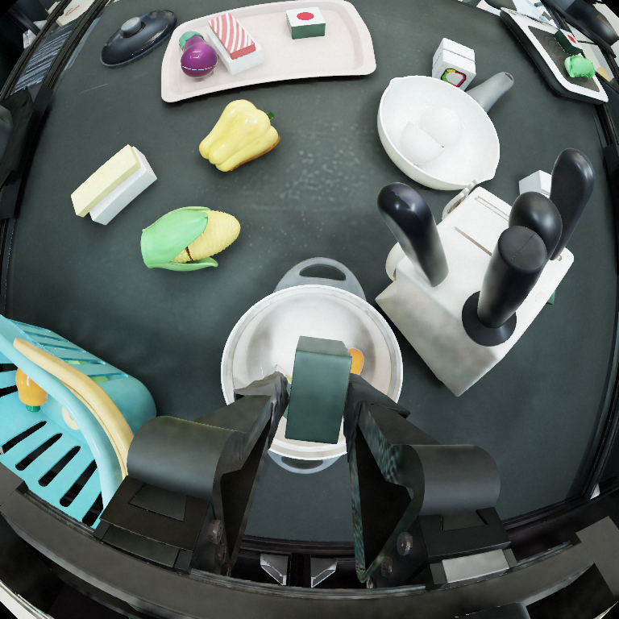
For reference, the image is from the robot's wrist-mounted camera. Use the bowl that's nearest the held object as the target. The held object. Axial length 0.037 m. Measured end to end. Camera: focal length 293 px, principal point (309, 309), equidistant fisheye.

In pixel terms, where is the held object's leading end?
(315, 373)
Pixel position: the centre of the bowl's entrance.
(312, 379)
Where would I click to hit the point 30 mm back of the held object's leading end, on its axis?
(316, 395)
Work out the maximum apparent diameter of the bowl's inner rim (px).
177 px
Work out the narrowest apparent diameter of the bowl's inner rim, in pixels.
169 px
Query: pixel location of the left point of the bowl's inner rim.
(223, 377)
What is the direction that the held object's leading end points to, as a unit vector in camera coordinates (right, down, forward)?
[0.01, -0.06, 1.00]
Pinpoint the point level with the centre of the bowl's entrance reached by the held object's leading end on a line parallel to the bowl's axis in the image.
(314, 359)
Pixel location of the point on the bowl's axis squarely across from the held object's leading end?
(313, 397)
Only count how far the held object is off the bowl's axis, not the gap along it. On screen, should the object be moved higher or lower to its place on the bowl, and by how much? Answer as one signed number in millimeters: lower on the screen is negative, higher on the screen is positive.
-12.6 mm
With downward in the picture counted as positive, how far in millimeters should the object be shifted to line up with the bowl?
+12.6 mm
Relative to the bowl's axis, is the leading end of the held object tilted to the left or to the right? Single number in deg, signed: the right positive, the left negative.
1
